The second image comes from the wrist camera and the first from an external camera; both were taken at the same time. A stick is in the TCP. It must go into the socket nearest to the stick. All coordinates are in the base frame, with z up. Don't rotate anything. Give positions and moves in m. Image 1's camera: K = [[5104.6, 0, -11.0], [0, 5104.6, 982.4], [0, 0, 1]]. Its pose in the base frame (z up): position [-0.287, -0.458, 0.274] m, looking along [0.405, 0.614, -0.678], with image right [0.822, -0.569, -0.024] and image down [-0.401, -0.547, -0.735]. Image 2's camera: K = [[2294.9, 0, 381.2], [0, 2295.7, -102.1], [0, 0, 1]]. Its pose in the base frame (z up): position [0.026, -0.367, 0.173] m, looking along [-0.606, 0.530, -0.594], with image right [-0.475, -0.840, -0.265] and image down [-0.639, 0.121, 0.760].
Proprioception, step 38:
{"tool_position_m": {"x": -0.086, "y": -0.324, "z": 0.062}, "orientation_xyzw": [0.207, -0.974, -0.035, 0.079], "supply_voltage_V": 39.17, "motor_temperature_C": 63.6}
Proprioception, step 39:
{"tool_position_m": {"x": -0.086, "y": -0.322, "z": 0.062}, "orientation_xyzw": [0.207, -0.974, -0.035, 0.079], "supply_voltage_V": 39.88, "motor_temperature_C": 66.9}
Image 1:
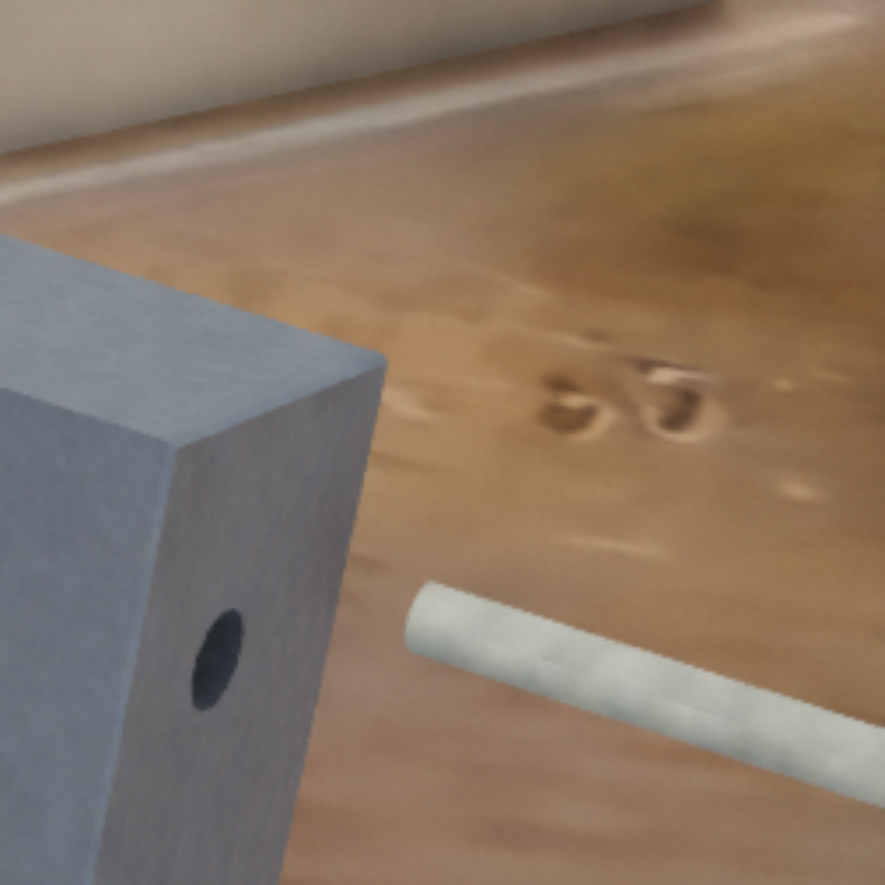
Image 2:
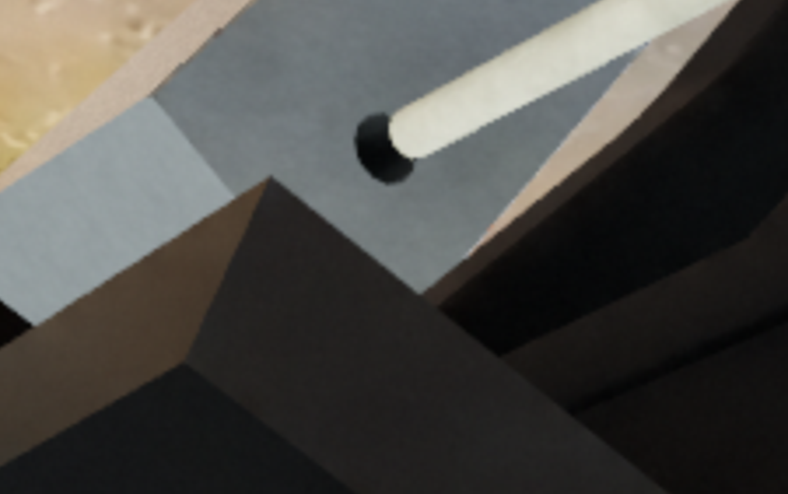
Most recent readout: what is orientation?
[0.207, -0.974, -0.035, 0.079]
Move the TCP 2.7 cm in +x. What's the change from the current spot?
{"x": 0.027, "y": 0.000, "z": 0.000}
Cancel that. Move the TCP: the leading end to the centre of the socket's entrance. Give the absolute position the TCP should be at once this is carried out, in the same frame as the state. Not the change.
{"x": -0.095, "y": -0.312, "z": 0.056}
